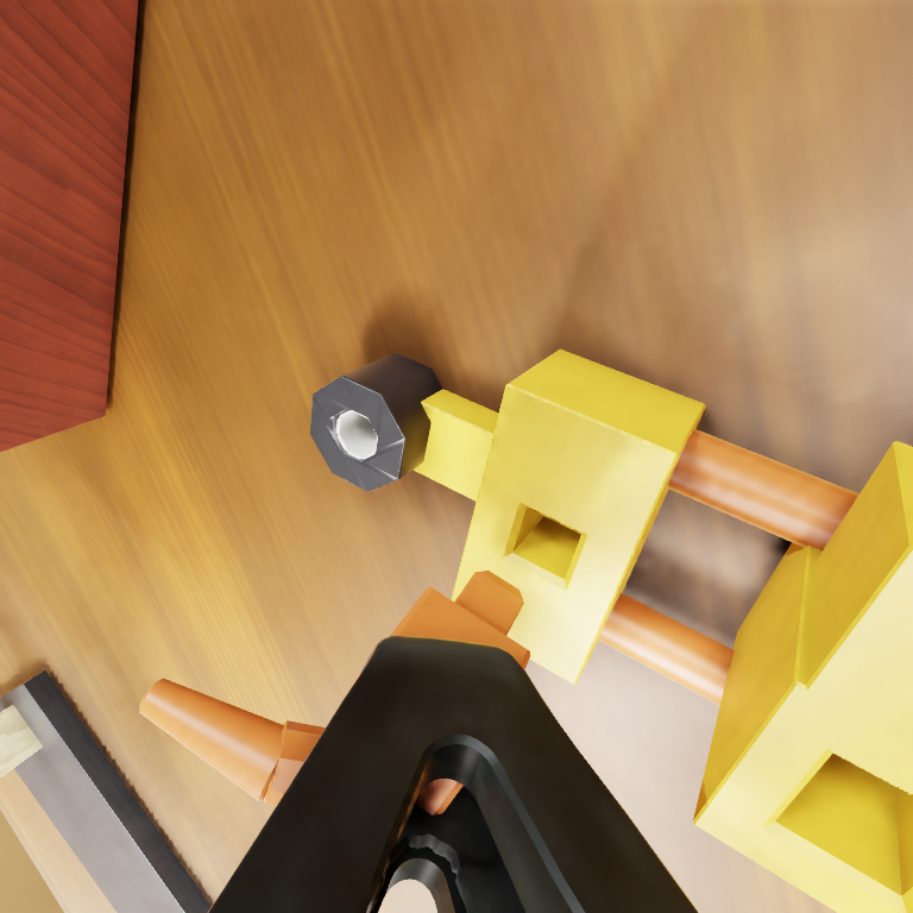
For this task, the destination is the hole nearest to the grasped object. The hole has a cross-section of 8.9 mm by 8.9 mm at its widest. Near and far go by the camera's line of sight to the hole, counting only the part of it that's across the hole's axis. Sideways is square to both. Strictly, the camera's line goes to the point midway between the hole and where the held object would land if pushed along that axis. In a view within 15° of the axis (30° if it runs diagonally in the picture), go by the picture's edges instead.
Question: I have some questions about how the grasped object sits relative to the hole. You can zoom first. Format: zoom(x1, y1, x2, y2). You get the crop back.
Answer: zoom(390, 460, 630, 700)
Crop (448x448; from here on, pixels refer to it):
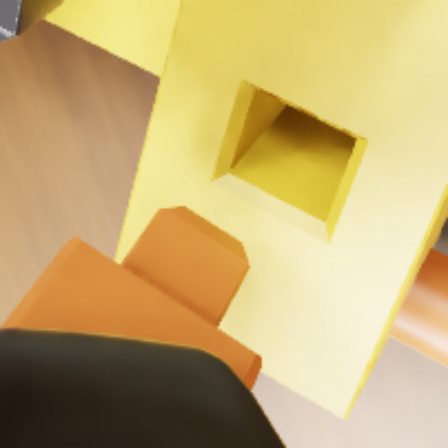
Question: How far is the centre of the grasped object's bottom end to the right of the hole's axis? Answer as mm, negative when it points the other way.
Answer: -1.1
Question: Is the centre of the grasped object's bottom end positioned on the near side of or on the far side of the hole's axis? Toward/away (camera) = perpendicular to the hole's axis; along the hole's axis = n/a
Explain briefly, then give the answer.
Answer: Leading end at [200, 246], hole at [285, 162]
Gap along the axis ≈ 6.1 mm
Pushed straight in, it lands at [232, 205]
Its miss has a component of 67.0 px to the far side
Scale that way ≈ 9.5 px/mm
Offset = 67.0 / 9.5 = 7.1 mm
=> Far side
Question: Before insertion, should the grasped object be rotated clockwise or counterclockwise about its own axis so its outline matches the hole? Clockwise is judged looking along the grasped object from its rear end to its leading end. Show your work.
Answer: Across its leading end, its midline runs from [163, 222] to [237, 269]
Matched to the hole, that would run from [161, 227] to [239, 264]
So it's rolled about 10° clockwise
=> Counterclockwise
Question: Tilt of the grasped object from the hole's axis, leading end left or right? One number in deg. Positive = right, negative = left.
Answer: -5
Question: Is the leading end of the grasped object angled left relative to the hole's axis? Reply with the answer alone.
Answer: Yes
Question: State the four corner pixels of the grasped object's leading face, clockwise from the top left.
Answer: [179, 193], [255, 241], [220, 296], [148, 250]
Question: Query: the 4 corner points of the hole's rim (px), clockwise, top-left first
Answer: [246, 87], [359, 142], [324, 235], [218, 180]
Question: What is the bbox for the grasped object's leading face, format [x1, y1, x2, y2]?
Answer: [148, 193, 255, 296]
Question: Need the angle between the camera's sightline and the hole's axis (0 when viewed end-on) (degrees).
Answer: 38
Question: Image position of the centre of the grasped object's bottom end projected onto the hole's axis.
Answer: [254, 202]
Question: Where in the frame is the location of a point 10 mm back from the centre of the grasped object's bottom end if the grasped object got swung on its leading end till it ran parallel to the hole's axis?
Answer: [138, 322]
